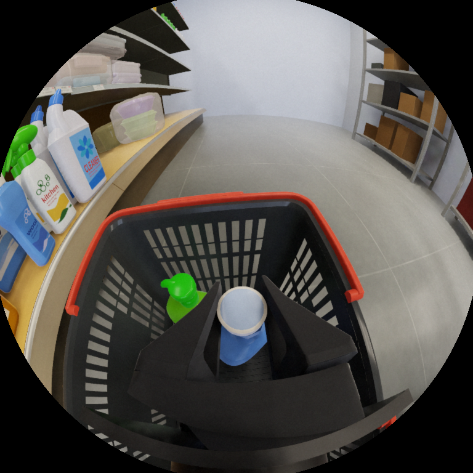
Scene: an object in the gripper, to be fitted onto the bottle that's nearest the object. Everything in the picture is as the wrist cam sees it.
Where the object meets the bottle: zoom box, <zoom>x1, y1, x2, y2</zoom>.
<zoom>180, 290, 280, 390</zoom>
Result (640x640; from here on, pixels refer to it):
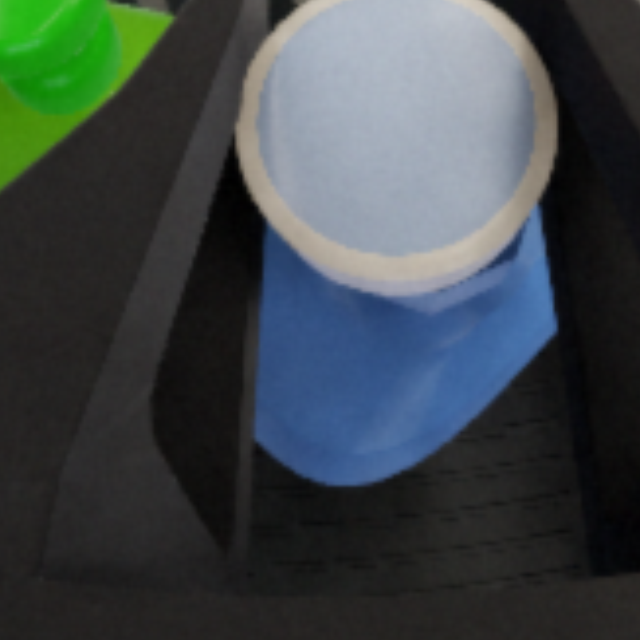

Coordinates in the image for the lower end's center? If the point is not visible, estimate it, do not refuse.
(399, 163)

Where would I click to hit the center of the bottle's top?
(432, 187)

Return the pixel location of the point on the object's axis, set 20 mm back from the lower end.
(396, 123)

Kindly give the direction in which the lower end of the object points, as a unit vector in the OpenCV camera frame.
[0.04, 0.62, 0.79]

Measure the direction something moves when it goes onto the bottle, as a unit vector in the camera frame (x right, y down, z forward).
[0.02, 0.68, 0.74]

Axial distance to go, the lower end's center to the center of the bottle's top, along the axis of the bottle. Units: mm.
Unclear when looking along the axis: about 0 to 5 mm. A side view would help.

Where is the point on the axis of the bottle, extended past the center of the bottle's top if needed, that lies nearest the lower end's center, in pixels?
(433, 180)

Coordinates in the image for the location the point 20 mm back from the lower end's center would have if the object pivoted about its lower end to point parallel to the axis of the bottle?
(400, 106)

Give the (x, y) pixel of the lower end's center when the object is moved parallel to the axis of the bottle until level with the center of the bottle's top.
(398, 170)

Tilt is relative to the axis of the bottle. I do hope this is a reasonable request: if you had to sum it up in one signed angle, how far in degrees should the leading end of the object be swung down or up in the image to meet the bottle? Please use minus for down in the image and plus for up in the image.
-5°

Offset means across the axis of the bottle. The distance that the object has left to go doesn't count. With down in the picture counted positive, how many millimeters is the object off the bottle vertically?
-2.1 mm

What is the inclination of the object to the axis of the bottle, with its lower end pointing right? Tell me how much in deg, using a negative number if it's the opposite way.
1

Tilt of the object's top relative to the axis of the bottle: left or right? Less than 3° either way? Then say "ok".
ok
